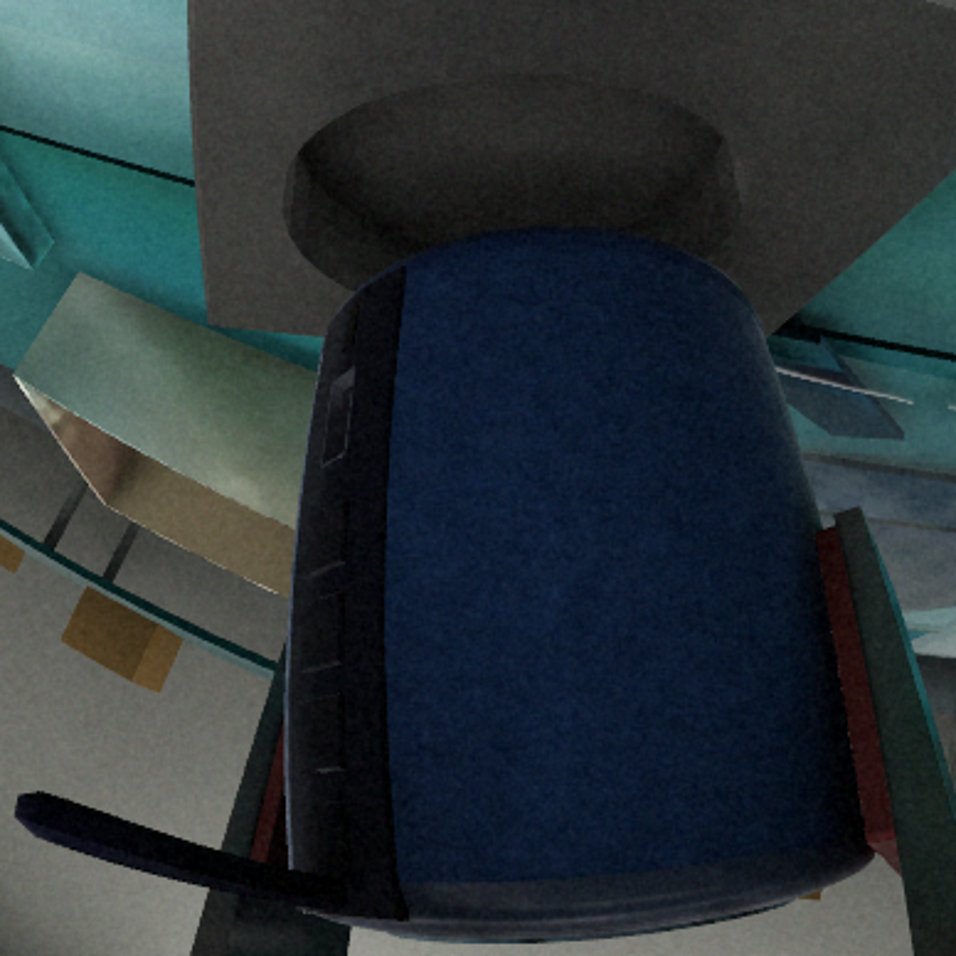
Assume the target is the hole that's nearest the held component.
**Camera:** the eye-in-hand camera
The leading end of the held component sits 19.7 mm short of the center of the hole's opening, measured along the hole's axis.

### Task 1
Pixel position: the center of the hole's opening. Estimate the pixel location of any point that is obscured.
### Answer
(513, 224)
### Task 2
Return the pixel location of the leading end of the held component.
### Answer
(542, 369)
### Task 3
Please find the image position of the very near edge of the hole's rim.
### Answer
(503, 70)
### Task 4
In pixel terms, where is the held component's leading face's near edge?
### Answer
(536, 220)
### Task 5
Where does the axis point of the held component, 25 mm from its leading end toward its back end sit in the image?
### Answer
(553, 503)
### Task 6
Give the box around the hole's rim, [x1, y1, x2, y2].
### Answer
[282, 73, 744, 320]
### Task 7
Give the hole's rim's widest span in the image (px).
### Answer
463
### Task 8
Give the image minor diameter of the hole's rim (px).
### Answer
247
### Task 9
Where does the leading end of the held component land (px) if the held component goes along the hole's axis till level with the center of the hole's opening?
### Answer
(536, 267)
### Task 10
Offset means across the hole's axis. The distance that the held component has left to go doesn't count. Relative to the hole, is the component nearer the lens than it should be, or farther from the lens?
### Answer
Farther
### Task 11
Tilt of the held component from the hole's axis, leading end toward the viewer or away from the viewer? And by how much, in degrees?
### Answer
12° away
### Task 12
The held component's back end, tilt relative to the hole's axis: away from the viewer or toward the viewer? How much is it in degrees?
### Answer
12° toward
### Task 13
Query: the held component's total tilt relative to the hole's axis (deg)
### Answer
12
